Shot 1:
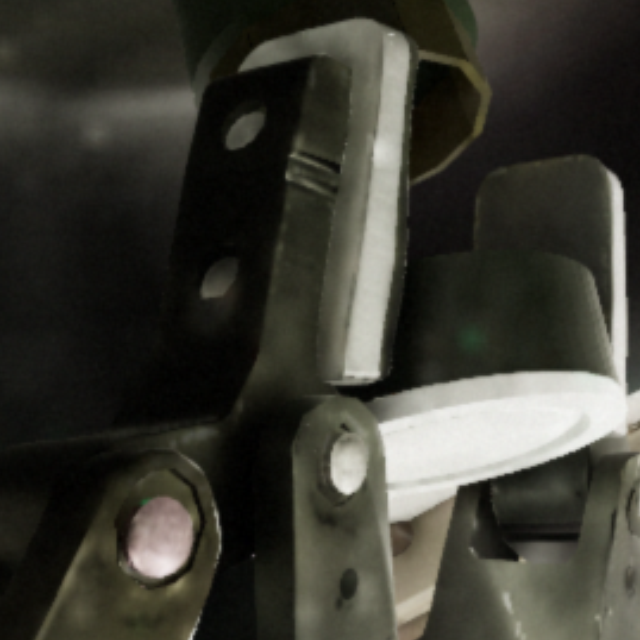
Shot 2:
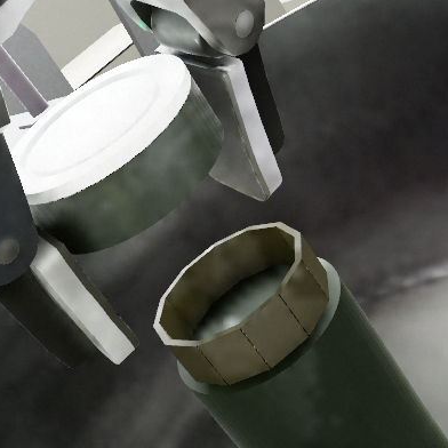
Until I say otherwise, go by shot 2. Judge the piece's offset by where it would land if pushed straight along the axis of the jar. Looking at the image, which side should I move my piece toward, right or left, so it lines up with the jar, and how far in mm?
Right, 2.2 mm
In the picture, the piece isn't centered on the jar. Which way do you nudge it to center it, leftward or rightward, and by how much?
Rightward, 2.2 mm
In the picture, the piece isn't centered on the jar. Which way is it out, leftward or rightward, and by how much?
Leftward, 2.2 mm
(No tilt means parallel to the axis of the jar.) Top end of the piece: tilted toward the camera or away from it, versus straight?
Toward
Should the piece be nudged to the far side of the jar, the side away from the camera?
No
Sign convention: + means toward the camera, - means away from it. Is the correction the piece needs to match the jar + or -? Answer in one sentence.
The correction is +.
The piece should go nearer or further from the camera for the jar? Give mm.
Nearer, 1.2 mm.
